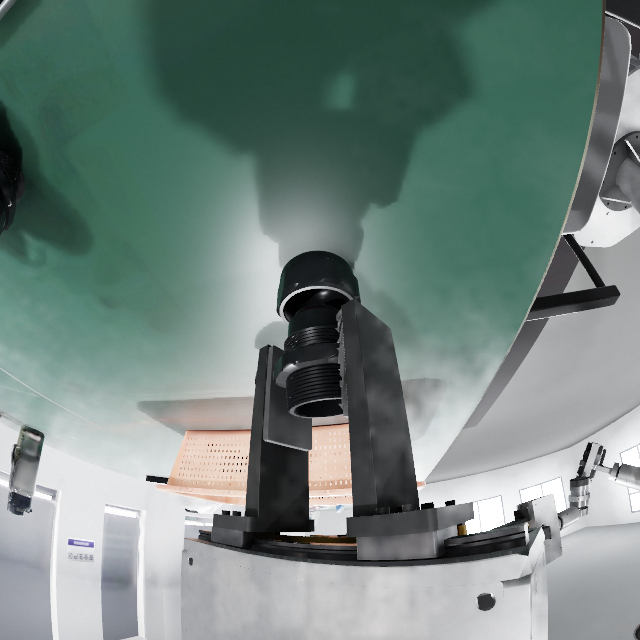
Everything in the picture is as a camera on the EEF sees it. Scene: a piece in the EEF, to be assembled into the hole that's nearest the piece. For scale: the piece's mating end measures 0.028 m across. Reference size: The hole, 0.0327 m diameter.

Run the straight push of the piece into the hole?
No. Swing the piece's rear end 3.5 degrees left and 4.8 degrees to the near side, pivoting on its leading end. Then push it straight in.
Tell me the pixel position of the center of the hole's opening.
(318, 311)
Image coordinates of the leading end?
(316, 315)
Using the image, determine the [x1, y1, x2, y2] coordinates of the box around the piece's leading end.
[293, 302, 339, 327]
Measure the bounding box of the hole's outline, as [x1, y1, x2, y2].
[284, 289, 352, 330]
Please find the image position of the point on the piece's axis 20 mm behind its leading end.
(320, 353)
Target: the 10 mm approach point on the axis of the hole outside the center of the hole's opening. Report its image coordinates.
(319, 328)
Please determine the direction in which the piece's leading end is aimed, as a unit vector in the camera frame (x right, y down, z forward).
[-0.10, -0.85, 0.51]
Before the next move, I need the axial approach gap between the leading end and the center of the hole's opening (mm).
2.5
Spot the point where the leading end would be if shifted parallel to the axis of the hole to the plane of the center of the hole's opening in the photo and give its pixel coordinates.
(316, 311)
